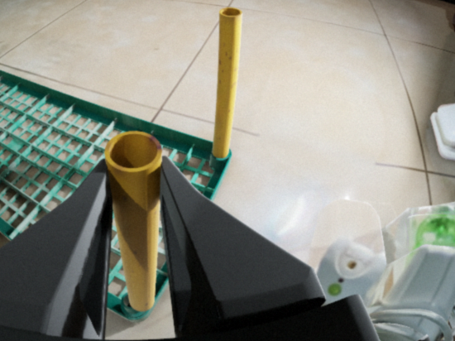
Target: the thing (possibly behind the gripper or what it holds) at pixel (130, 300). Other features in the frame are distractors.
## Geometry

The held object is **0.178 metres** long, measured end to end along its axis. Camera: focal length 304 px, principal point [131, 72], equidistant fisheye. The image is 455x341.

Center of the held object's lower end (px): [141, 300]
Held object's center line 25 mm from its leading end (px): [141, 291]

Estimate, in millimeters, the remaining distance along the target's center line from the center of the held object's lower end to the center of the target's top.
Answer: Hard to tell from nearly end-on: about 0 to 19 mm. A side view would help.
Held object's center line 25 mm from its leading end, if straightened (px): [138, 293]
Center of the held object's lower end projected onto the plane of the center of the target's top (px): [142, 301]

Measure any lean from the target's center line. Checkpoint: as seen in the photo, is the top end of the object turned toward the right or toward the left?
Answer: right

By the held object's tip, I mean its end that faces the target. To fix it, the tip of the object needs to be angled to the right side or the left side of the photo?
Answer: It needs to be angled to the right side.

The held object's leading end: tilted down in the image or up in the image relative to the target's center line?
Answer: Down

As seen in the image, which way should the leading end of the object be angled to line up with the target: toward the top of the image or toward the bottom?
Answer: top

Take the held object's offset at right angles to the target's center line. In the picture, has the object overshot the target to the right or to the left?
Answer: It has overshot to the right.

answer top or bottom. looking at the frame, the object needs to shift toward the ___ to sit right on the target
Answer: top

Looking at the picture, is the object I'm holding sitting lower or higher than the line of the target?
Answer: lower
